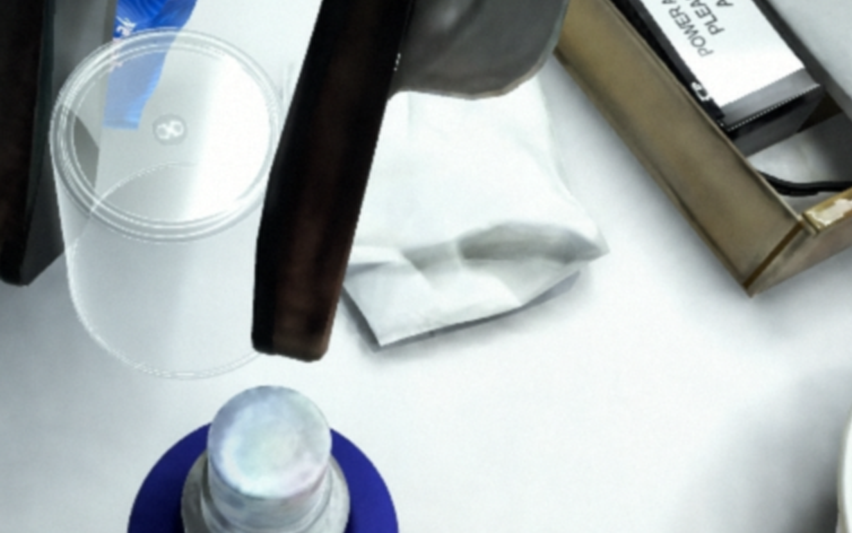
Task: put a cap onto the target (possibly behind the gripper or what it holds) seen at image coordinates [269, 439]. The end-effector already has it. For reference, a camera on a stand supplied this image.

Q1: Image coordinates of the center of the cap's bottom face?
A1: [187, 267]
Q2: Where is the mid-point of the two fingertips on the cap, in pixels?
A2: [158, 284]
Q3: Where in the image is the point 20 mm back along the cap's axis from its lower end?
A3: [178, 193]
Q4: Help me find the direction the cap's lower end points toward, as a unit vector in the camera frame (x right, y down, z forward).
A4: [-0.06, 0.30, 0.95]
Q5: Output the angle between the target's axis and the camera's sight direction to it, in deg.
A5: 20
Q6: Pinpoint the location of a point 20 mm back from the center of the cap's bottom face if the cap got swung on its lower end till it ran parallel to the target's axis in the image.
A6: [176, 168]
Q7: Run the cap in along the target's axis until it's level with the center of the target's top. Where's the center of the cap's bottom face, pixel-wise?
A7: [199, 378]
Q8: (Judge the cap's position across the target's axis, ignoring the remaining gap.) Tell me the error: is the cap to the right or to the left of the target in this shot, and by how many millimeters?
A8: To the left, 9.6 millimeters
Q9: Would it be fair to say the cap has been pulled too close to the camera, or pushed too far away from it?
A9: pushed
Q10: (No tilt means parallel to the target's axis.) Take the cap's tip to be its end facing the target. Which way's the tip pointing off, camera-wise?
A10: Away from the camera.
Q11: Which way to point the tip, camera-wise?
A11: Toward the camera.
